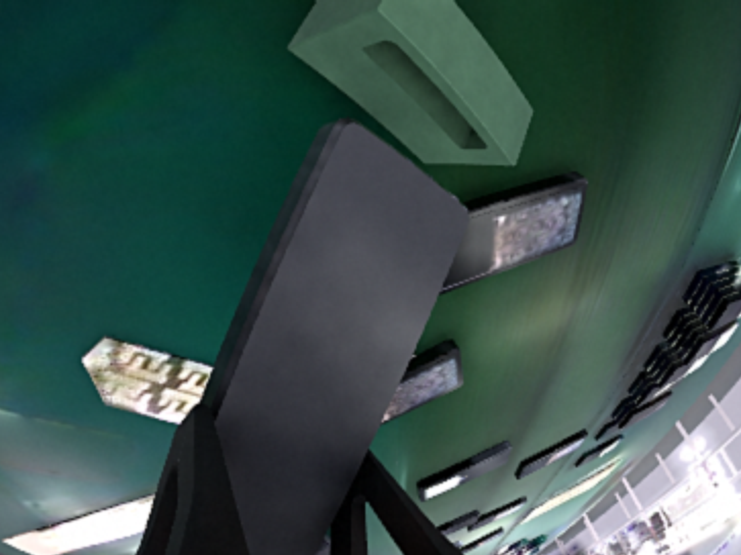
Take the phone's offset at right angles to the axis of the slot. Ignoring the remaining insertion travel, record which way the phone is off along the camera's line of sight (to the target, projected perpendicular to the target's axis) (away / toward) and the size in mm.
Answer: Toward, 4 mm

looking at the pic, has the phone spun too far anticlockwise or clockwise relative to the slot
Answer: anticlockwise

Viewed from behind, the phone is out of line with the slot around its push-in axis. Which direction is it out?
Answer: Counterclockwise

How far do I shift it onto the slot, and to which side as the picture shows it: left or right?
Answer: 1 mm to the left

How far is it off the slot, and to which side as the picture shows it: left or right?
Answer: 1 mm to the right

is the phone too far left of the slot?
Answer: no
